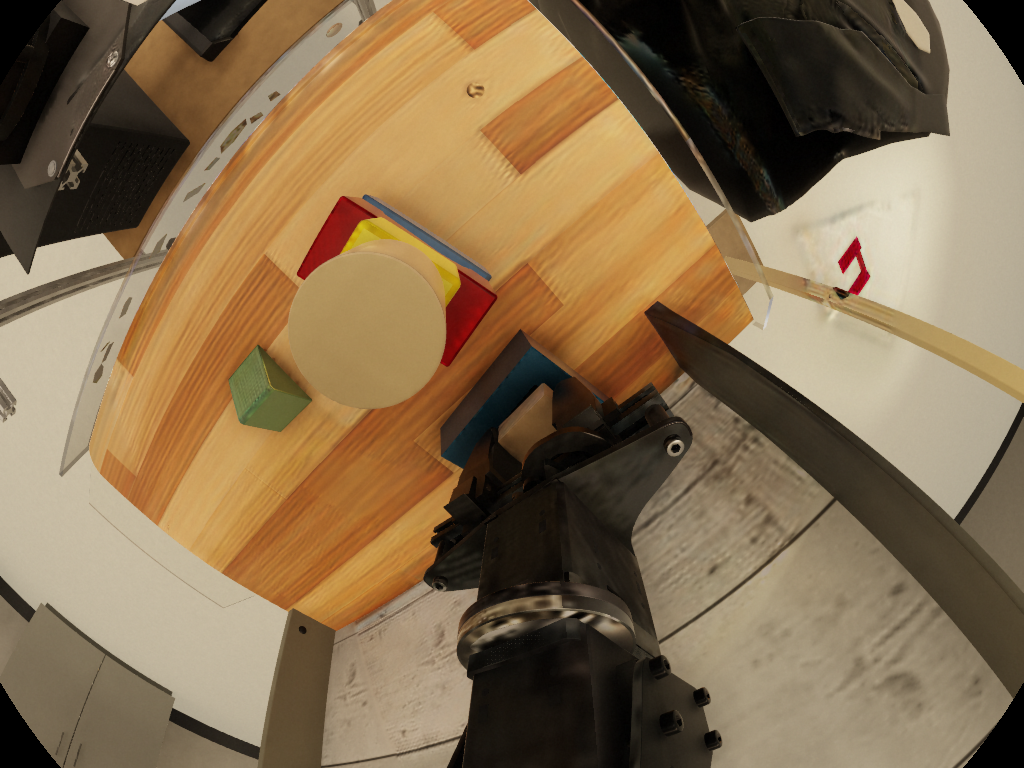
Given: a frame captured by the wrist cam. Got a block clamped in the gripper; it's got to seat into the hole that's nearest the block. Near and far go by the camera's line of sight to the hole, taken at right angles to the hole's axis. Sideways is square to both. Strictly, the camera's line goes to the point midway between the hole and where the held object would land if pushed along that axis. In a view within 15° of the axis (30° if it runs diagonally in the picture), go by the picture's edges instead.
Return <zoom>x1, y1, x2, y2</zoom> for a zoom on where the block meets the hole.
<zoom>450, 330, 650, 530</zoom>
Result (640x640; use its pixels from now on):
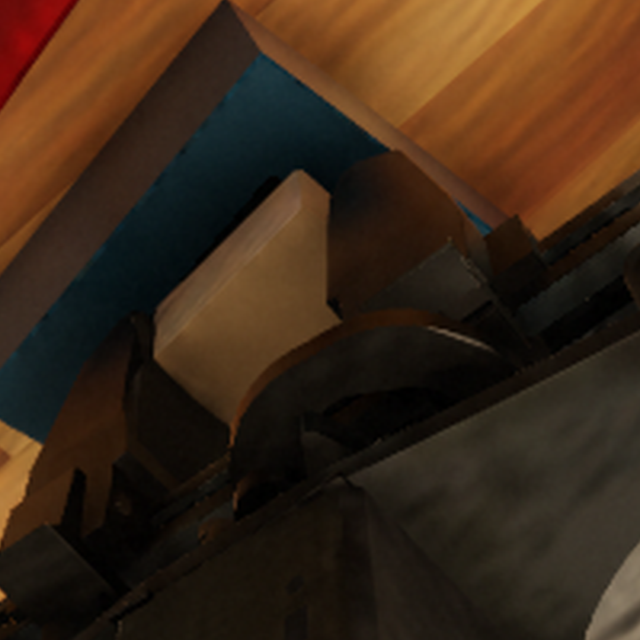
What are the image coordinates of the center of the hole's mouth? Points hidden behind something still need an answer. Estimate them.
(282, 313)
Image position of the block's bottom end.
(302, 304)
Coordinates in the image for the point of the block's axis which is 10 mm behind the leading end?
(305, 339)
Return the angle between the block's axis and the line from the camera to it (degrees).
28
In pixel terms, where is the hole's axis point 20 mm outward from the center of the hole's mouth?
(315, 388)
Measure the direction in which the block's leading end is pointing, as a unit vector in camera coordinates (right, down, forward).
[0.03, -0.38, 0.92]
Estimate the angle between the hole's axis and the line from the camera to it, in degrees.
33
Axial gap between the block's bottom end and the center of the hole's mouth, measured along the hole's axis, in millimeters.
5.5 mm
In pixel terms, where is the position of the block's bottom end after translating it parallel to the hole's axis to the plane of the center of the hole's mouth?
(293, 285)
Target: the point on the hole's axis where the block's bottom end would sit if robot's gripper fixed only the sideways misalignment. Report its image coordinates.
(290, 332)
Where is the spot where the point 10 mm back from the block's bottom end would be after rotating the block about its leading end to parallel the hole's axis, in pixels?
(319, 340)
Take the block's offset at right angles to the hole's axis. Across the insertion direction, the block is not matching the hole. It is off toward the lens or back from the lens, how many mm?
Toward the lens, 3.4 mm.
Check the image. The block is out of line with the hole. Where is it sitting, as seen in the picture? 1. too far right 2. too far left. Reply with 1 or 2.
1
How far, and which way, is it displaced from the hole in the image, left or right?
3.1 mm right
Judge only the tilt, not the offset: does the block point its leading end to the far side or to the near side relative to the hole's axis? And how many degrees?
6° to the far side
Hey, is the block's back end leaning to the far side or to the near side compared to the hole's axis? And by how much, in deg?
6° to the near side
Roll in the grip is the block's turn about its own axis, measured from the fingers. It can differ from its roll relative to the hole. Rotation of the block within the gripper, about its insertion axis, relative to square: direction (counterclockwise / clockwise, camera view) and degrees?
counterclockwise, 8°
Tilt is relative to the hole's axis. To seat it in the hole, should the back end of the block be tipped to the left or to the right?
right
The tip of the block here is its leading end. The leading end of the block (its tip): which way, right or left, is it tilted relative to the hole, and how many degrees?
Right, 10°
